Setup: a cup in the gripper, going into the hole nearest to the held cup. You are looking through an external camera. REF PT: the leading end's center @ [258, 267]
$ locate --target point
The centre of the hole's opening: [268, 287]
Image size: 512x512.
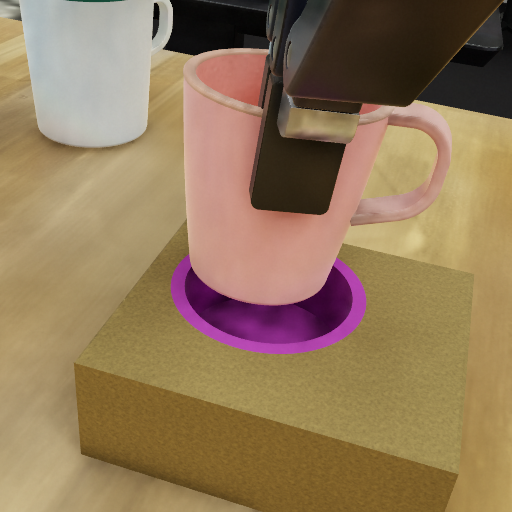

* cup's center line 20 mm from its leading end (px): [266, 216]
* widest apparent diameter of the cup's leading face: 137 px
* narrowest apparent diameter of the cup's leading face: 72 px
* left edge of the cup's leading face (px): [190, 256]
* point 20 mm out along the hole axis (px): [274, 239]
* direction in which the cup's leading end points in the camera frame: [-0.14, 0.85, 0.51]
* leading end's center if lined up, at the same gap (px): [270, 274]
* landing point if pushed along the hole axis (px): [256, 280]
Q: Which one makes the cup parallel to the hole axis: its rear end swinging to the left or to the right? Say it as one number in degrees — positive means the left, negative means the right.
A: 3
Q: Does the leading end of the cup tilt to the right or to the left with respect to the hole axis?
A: left
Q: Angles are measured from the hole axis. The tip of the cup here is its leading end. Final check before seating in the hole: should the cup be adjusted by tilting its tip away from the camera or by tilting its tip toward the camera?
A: It should be adjusted by tilting its tip 3° away from the camera.
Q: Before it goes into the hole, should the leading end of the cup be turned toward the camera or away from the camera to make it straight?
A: away
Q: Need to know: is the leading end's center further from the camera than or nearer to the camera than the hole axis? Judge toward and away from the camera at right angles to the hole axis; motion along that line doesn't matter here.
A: further
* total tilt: 4 deg
